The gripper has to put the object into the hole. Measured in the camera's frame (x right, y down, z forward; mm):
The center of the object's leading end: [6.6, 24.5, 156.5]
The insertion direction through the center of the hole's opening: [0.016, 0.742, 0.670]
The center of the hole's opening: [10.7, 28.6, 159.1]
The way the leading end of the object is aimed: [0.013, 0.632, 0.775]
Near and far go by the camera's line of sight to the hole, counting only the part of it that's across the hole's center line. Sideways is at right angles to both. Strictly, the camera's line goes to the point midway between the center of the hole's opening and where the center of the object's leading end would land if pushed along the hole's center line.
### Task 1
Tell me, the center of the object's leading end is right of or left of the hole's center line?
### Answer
Left
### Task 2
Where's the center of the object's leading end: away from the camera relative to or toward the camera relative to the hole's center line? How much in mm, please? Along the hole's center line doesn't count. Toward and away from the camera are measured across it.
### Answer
Away, 0.5 mm
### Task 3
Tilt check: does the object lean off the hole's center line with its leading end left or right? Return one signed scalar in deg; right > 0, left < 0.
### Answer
-1
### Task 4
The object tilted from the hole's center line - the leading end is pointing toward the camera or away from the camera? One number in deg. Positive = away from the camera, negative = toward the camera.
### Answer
9
